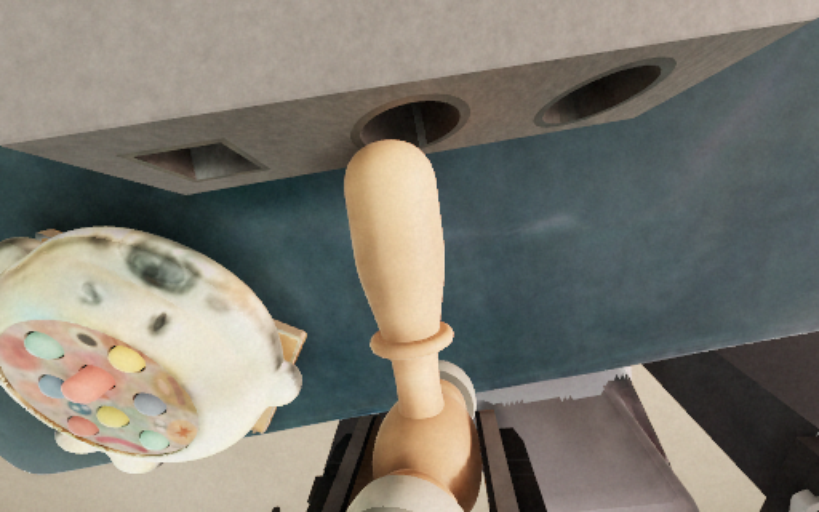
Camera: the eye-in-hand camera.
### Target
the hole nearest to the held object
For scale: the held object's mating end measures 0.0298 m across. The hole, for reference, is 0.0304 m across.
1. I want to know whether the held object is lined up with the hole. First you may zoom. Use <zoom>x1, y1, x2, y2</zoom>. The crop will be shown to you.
<zoom>170, 0, 670, 500</zoom>
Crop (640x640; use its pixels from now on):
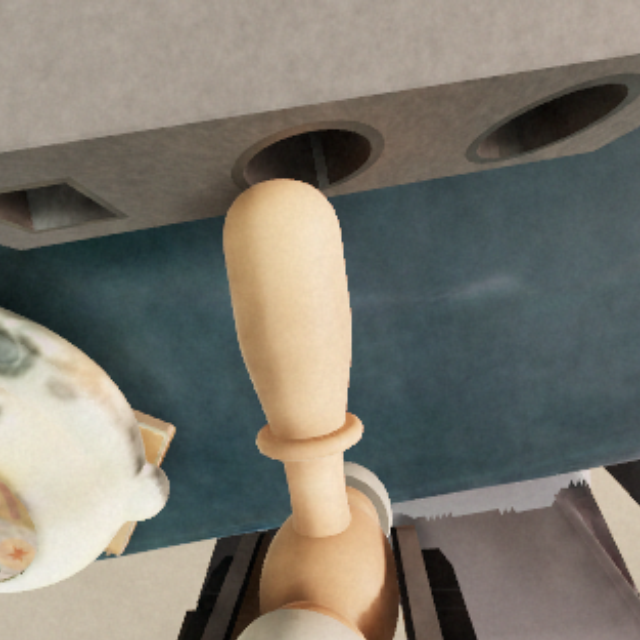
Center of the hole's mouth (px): (307, 166)
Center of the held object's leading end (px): (274, 186)
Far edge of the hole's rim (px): (309, 190)
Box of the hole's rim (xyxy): [243, 129, 371, 193]
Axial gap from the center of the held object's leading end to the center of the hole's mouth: 1 mm
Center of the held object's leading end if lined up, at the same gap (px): (308, 170)
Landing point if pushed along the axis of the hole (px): (274, 182)

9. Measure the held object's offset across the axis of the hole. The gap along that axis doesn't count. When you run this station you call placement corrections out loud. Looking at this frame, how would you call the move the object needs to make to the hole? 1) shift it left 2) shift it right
2

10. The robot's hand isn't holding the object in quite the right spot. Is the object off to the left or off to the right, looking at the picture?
It's off to the left.

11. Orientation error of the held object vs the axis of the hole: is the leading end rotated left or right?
Right

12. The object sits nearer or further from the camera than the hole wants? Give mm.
Further, 5 mm.

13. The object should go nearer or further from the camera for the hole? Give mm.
Nearer, 5 mm.
